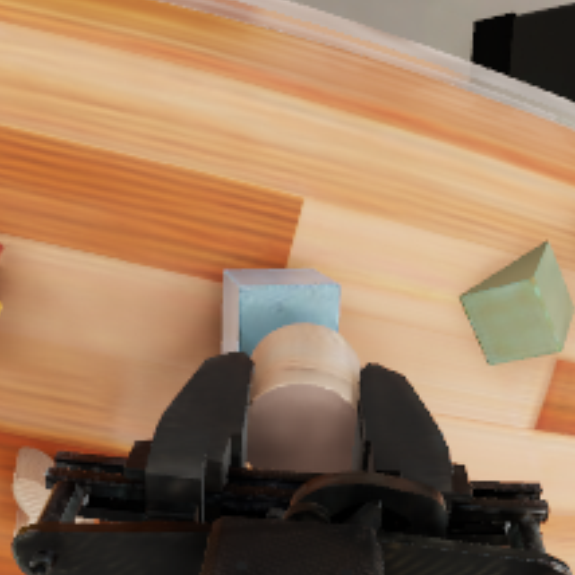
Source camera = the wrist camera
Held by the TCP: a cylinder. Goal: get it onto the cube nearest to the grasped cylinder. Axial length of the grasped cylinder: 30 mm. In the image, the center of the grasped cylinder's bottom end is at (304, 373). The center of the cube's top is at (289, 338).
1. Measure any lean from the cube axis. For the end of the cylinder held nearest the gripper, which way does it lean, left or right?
left

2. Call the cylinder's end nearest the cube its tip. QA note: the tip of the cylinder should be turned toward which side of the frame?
Left

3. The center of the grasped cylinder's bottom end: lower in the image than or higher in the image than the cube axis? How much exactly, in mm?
4.2 mm lower

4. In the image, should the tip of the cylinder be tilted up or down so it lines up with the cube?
down

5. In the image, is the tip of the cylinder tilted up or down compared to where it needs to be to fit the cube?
up
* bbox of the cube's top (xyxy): [237, 283, 341, 392]
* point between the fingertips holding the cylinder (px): (302, 399)
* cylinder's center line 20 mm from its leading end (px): (302, 414)
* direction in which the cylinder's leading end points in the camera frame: [0.08, -0.39, 0.92]
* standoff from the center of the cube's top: 19.4 mm
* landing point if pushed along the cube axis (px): (286, 352)
